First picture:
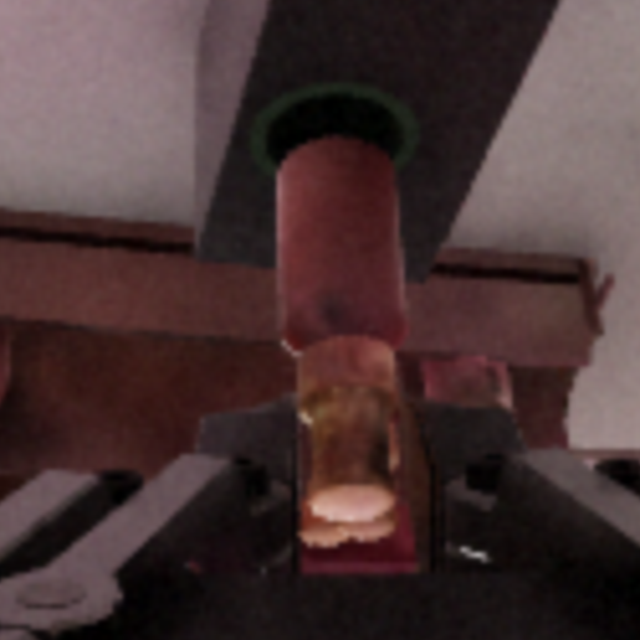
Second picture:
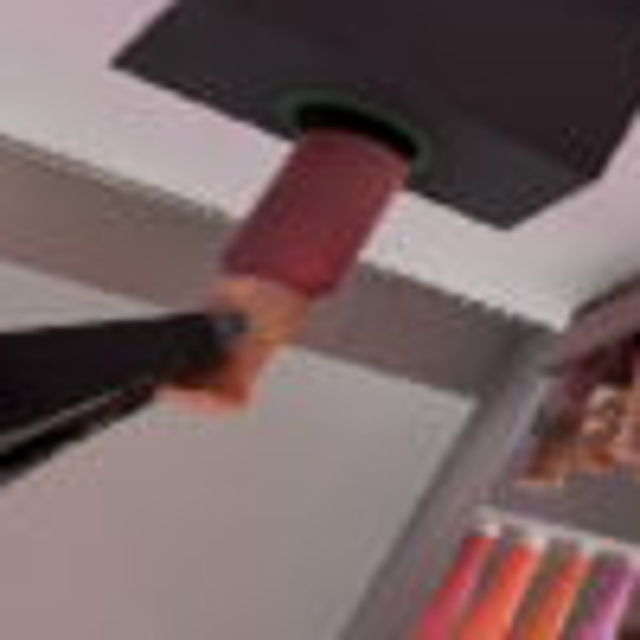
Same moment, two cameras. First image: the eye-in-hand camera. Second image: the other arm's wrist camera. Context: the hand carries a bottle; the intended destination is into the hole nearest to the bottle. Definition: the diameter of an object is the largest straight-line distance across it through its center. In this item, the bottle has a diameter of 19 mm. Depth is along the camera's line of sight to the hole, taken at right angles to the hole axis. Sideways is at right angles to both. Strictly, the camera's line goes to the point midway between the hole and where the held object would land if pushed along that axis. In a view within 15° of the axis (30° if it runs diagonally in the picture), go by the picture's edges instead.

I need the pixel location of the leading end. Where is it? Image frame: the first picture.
(335, 167)
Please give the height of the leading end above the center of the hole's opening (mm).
4.0 mm
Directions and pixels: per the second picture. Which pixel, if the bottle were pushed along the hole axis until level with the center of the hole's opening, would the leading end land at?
(367, 137)
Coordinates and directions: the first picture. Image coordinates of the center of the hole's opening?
(333, 140)
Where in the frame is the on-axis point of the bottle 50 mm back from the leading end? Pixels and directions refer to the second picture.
(217, 364)
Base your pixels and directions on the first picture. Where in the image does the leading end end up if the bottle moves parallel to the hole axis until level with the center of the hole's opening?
(334, 148)
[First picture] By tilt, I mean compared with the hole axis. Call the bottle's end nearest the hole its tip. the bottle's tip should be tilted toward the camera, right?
no
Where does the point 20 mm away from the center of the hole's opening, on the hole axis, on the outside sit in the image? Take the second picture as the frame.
(299, 209)
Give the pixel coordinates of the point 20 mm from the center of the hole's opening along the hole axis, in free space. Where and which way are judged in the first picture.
(339, 242)
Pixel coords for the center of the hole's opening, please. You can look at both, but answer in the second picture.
(356, 133)
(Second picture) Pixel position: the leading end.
(356, 151)
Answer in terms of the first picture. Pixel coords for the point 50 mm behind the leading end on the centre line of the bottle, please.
(352, 453)
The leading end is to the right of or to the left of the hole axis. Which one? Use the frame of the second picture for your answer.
Right
